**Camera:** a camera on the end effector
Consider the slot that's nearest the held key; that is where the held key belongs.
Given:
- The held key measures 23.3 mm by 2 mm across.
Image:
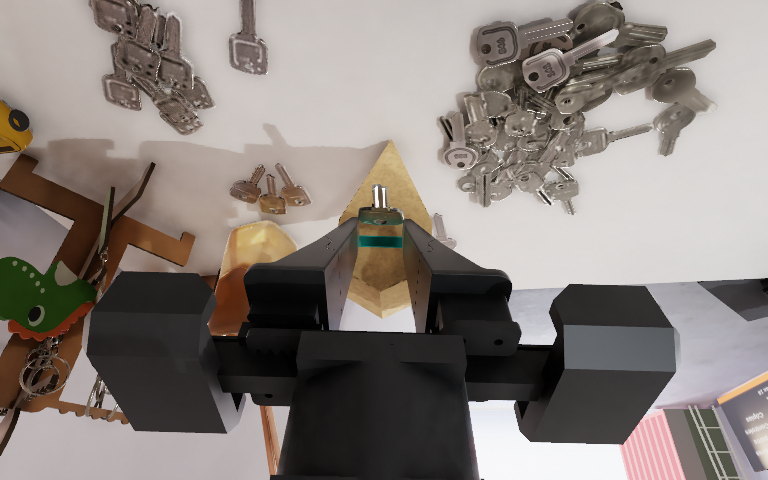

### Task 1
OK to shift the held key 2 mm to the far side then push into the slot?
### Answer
Not yet. That move goes the wrong way. Tilt the held key's tail end 16° to the far side, pivoting on its leading end. Move the held key 2 mm to the near side. Then guide it straight in.
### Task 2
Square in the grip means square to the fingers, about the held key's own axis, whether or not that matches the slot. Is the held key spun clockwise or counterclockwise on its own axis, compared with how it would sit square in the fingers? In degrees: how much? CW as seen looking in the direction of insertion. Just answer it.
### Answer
Clockwise, 2°
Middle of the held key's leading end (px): (381, 223)
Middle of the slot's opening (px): (383, 241)
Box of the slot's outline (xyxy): [358, 236, 408, 247]
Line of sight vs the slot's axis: 34°
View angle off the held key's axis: 20°
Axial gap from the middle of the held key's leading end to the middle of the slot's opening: 14 mm
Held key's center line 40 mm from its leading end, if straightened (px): (377, 170)
